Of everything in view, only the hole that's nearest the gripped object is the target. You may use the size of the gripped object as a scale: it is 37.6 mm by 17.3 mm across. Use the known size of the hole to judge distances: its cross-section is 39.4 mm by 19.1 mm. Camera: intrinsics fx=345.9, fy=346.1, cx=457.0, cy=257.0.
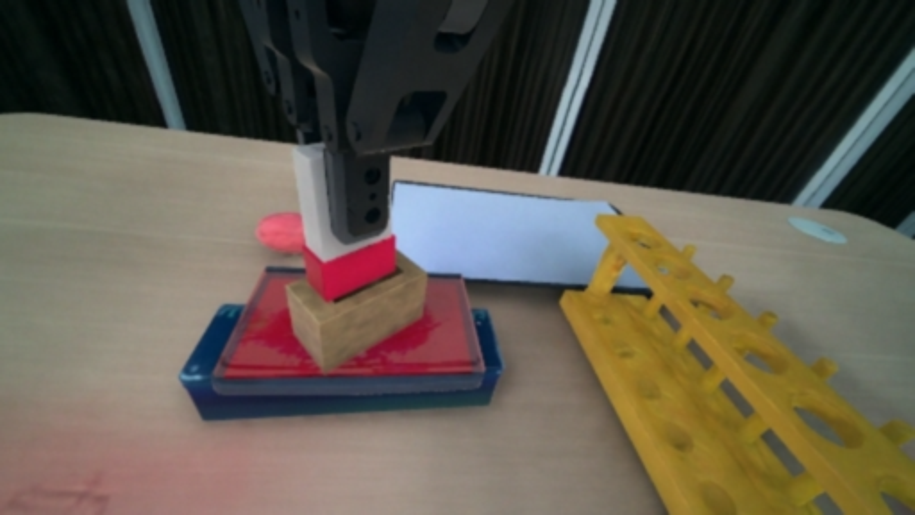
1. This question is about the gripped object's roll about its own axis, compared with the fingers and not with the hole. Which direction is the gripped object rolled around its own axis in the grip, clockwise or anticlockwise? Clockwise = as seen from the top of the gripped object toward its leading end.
Anticlockwise
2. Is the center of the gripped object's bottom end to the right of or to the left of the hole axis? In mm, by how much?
Left, 3.6 mm
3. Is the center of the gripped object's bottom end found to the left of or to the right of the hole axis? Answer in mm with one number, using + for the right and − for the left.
-3.6
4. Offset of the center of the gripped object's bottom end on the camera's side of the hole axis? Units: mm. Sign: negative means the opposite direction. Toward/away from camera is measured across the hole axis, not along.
2.0
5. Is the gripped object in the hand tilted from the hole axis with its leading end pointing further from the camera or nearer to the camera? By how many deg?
Further, 1°
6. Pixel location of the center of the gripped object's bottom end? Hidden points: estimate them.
(353, 276)
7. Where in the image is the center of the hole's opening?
(361, 276)
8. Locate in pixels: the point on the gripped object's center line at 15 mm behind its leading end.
(351, 251)
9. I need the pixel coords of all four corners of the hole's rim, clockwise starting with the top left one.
(313, 281), (382, 254), (404, 272), (334, 303)
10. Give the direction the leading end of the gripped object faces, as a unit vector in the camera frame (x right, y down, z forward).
[-0.12, 0.80, 0.59]
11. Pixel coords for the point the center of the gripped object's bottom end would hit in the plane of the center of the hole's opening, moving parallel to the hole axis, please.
(353, 279)
